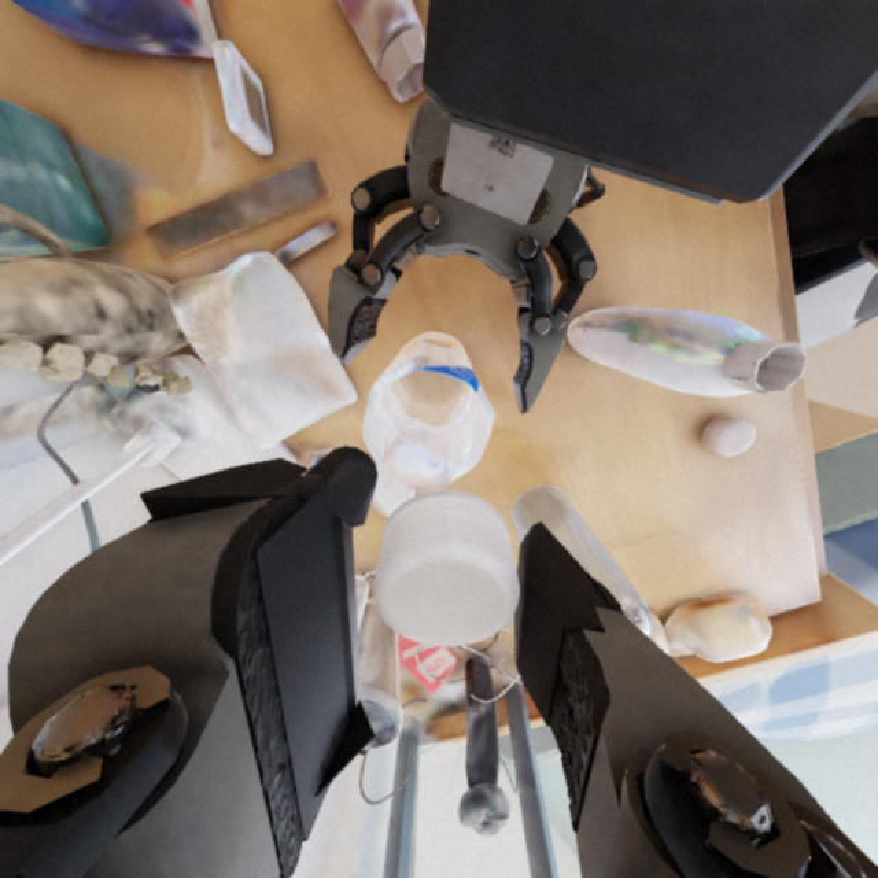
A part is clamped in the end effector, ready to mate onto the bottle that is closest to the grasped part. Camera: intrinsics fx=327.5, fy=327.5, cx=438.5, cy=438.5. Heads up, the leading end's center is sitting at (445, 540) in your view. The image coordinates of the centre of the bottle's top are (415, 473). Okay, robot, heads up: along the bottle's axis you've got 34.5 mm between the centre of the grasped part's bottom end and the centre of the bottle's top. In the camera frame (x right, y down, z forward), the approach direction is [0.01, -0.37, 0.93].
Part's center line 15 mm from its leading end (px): (446, 594)
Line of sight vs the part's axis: 43°
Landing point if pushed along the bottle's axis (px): (444, 472)

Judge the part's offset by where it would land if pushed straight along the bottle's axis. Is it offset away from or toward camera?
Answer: Toward

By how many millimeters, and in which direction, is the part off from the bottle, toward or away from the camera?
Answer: 0.8 mm toward the camera
